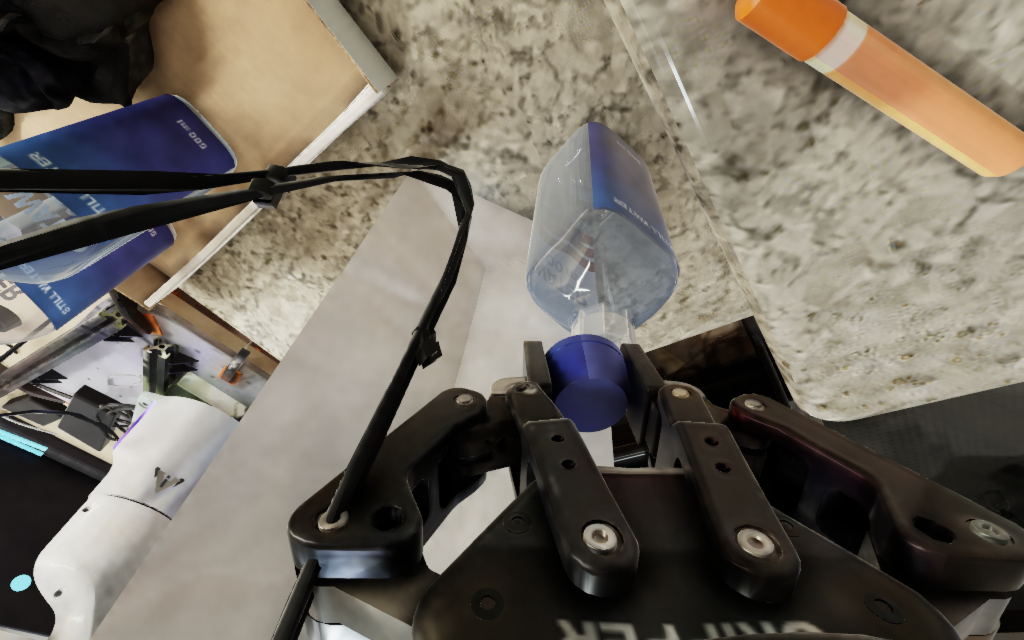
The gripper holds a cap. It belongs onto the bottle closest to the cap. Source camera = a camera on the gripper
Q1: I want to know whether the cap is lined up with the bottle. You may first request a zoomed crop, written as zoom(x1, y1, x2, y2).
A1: zoom(470, 300, 680, 510)
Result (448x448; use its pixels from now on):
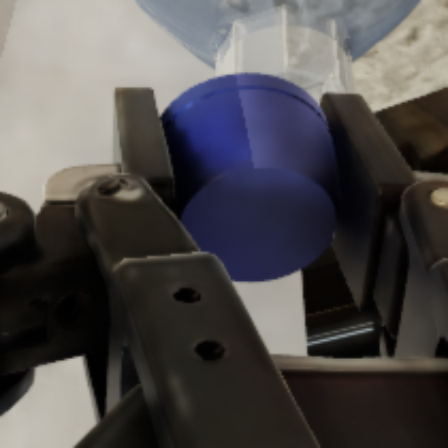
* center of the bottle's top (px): [286, 117]
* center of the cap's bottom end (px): [238, 142]
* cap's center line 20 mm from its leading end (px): [255, 221]
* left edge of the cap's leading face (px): [150, 150]
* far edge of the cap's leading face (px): [242, 207]
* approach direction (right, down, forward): [0.12, -0.66, 0.74]
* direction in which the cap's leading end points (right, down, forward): [0.00, -0.55, 0.84]
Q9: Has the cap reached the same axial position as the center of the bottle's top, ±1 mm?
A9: no
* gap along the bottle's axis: 9.4 mm
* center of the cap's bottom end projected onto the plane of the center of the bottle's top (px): [238, 104]
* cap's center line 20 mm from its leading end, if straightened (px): [237, 233]
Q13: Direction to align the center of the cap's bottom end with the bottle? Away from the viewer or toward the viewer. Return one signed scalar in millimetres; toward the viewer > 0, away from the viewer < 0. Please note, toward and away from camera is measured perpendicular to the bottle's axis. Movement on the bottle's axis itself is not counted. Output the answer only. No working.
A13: -3.4
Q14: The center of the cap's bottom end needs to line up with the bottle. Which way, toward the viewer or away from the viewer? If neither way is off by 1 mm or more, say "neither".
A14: away
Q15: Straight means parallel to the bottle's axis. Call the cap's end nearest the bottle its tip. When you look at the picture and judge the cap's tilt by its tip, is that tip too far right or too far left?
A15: The tip is too far left.
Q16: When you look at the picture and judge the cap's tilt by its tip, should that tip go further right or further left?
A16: The tip should go further right.
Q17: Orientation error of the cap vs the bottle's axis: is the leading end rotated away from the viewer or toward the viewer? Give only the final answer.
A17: away
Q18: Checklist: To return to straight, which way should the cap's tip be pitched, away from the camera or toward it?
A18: The tip should be pitched 8° toward the camera.
